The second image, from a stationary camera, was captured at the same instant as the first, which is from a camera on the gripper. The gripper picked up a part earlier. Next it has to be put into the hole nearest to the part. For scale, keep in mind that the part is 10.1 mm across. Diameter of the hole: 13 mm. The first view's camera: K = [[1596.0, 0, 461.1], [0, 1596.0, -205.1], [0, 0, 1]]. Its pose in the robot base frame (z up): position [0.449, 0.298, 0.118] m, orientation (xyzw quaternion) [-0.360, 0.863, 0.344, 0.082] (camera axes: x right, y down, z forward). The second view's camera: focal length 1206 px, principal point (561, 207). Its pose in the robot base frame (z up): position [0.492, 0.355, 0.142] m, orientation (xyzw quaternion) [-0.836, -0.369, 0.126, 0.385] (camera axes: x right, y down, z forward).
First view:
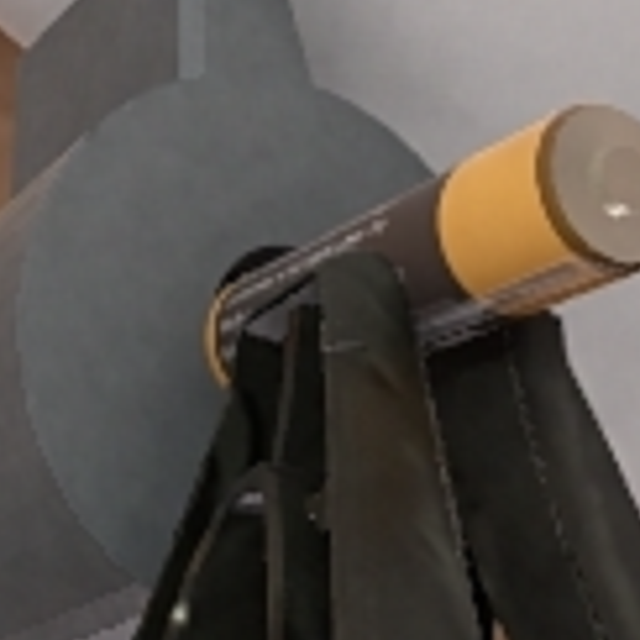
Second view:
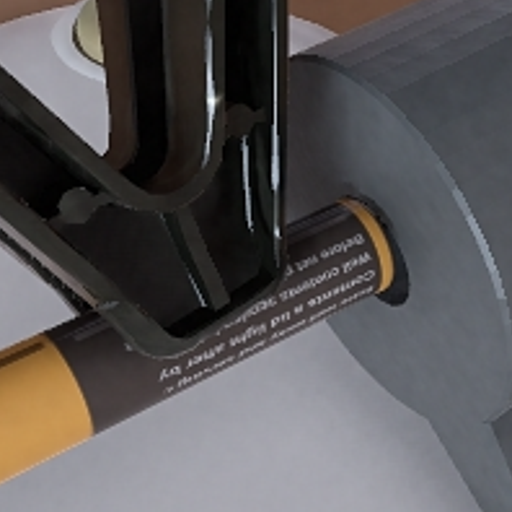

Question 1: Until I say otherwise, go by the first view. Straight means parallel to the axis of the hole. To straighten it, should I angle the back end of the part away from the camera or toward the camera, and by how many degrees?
Away from the camera, 3 degrees

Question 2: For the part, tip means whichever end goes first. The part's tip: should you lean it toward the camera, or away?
toward

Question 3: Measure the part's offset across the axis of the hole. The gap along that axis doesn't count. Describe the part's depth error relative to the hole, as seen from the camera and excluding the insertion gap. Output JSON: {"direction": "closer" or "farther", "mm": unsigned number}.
{"direction": "closer", "mm": 3.5}

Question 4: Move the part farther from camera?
Yes

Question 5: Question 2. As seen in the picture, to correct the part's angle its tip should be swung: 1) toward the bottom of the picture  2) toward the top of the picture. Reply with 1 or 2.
1

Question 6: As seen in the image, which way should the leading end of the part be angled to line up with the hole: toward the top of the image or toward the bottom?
bottom
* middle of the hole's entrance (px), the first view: (287, 326)
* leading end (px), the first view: (261, 343)
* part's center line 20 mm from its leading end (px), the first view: (399, 281)
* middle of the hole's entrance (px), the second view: (370, 251)
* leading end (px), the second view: (369, 241)
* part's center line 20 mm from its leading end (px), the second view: (194, 324)
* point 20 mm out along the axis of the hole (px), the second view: (205, 345)
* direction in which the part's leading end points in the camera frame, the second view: [0.72, -0.37, 0.58]
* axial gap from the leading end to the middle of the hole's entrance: 1.1 mm
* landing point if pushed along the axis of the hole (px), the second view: (378, 236)
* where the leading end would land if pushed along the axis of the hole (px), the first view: (254, 347)

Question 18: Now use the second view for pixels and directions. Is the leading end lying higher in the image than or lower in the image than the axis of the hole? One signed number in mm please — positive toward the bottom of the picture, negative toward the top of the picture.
-1.0
